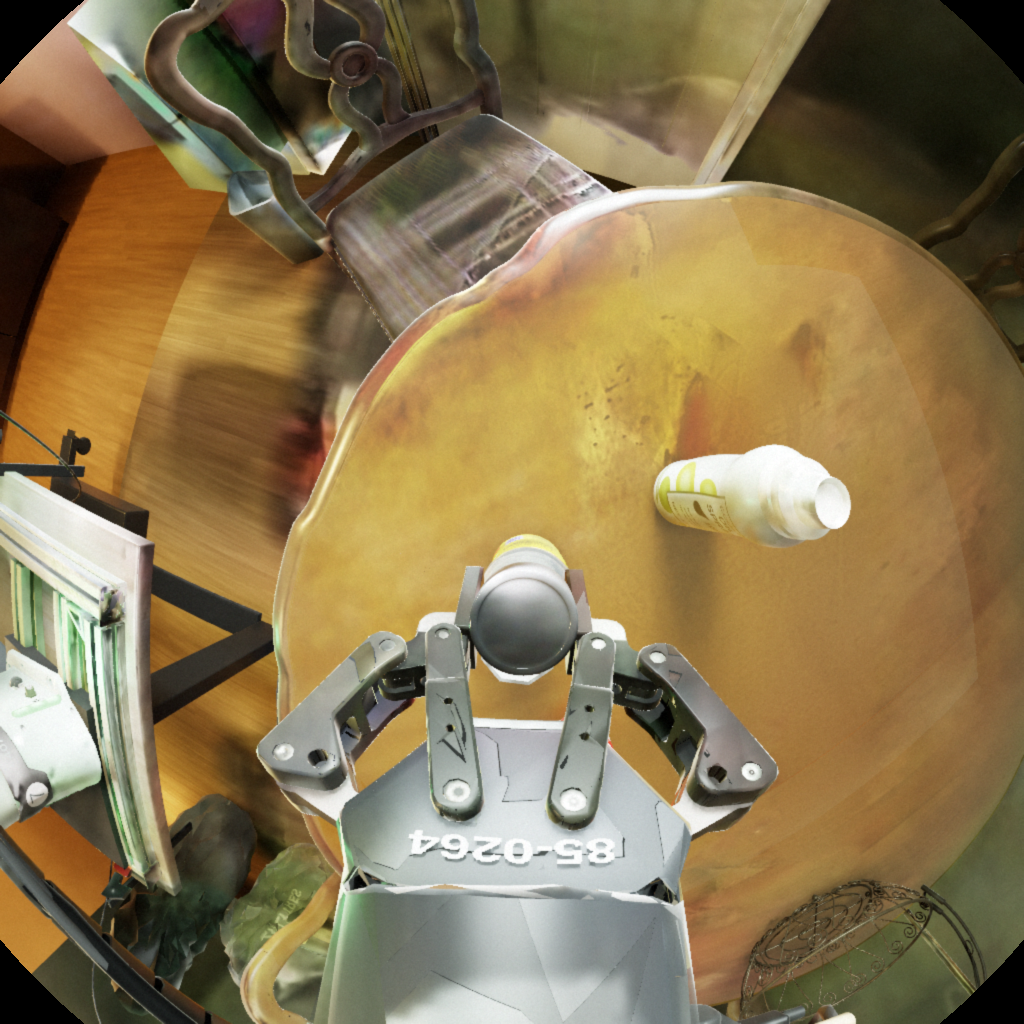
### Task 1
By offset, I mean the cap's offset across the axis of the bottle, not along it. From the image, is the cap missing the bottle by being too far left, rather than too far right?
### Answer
No
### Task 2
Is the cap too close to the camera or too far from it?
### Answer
Too close
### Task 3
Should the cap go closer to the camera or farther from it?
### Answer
Farther
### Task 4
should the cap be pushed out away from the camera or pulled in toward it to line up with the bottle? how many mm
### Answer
pushed out away from the camera, 18.9 mm
